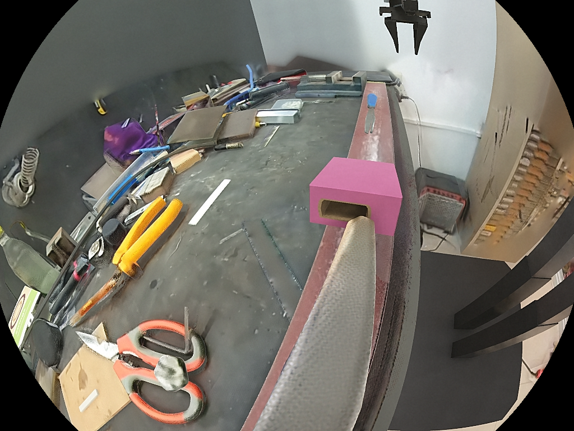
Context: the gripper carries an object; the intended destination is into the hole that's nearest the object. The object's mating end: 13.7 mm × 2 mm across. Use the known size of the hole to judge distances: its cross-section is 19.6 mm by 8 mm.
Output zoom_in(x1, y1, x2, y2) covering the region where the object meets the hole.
zoom_in(290, 180, 440, 330)
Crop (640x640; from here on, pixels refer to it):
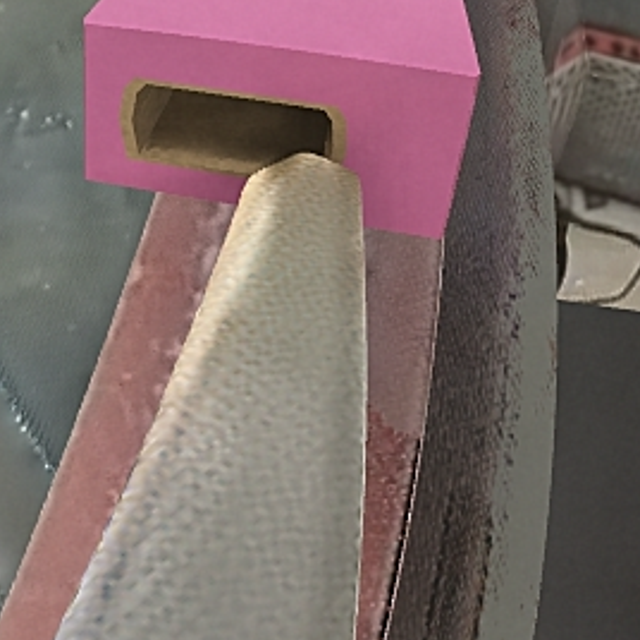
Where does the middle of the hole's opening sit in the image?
[231, 133]
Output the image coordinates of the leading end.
[316, 159]
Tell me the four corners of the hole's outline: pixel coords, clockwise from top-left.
[132, 82], [338, 111], [326, 186], [131, 154]
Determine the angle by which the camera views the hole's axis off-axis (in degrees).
29°
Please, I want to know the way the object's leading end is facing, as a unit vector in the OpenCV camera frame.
[0.39, -0.49, 0.78]
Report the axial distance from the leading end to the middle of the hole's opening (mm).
2 mm
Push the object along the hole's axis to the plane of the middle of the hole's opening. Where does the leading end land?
[317, 150]
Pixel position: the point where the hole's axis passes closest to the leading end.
[228, 142]
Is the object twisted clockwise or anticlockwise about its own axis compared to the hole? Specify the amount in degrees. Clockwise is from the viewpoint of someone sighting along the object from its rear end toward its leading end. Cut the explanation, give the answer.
0°
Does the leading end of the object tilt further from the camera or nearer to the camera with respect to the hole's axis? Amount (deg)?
Nearer, 1°
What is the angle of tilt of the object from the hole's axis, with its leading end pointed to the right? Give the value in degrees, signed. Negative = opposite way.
-1
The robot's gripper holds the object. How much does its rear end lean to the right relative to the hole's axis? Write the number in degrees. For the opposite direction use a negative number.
1
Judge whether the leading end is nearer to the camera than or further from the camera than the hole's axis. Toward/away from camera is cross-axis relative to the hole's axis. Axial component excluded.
Nearer
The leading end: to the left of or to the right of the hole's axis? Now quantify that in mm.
Right, 8 mm
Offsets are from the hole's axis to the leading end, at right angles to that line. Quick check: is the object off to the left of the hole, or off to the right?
It's off to the right.
